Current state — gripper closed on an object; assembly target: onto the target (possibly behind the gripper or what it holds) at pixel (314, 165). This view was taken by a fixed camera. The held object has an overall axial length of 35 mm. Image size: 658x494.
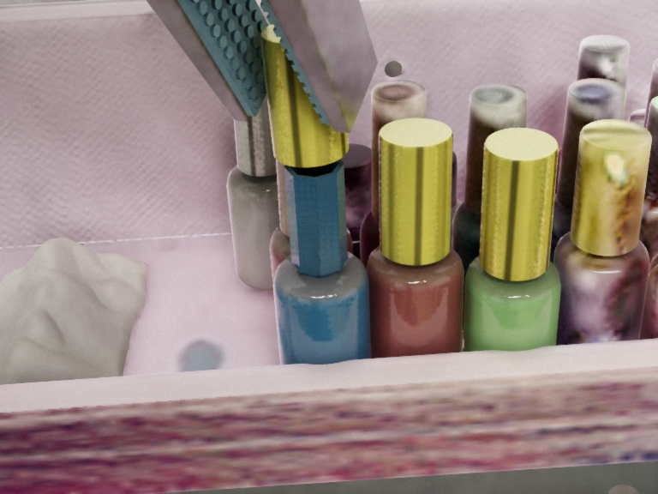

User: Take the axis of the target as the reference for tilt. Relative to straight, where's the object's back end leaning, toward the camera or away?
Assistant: It's leaning away from the camera.
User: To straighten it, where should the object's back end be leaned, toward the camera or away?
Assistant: It should be leaned toward the camera.
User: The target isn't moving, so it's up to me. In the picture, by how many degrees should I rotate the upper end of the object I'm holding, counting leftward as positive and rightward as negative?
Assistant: -2°
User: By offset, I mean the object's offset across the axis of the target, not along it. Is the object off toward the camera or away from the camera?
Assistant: away from the camera
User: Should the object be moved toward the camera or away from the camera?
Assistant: toward the camera
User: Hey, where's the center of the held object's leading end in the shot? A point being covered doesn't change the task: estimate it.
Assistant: (311, 151)
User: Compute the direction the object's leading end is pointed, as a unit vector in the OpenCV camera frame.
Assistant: [0.08, 0.86, 0.50]
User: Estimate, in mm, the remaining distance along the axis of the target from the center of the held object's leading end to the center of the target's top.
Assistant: 2.1 mm
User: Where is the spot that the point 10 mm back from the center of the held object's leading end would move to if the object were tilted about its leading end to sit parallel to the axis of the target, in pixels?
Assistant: (309, 118)
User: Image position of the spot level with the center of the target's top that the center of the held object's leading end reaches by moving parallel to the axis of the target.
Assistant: (311, 158)
